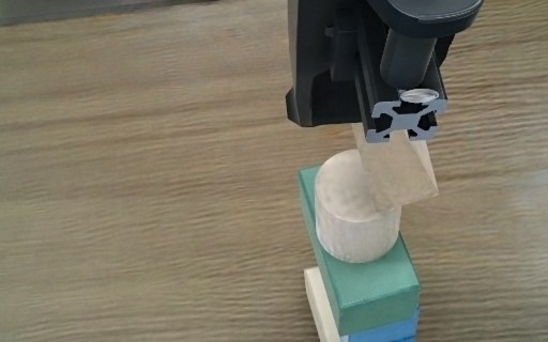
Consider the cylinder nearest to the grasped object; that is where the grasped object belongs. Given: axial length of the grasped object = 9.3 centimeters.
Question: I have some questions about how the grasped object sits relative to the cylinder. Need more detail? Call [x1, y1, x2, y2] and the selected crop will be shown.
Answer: [240, 10, 540, 310]
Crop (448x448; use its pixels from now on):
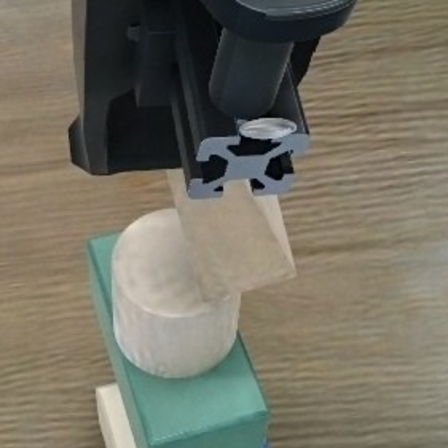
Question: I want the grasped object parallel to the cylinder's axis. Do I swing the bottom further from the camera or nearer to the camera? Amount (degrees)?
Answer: nearer, 7°
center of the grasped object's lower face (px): (234, 237)
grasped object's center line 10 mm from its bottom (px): (225, 215)
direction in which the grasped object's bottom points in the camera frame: [0.35, 0.45, 0.82]
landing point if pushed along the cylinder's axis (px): (232, 252)
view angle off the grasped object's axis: 29°
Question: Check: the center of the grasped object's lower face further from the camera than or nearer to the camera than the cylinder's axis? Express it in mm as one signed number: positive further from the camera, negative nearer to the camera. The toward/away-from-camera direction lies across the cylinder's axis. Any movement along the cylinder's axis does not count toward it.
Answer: +3
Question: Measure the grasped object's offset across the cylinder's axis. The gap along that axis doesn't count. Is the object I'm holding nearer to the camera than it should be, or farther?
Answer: It's farther than it should be.
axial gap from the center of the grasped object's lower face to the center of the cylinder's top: 6 mm
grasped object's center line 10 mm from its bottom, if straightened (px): (237, 211)
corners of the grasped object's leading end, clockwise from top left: (182, 196), (264, 173), (291, 282), (203, 304)
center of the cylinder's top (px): (177, 258)
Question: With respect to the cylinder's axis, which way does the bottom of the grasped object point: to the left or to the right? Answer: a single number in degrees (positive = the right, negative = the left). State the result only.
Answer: +14
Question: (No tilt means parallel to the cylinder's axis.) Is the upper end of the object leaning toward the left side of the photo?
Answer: Yes
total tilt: 16°
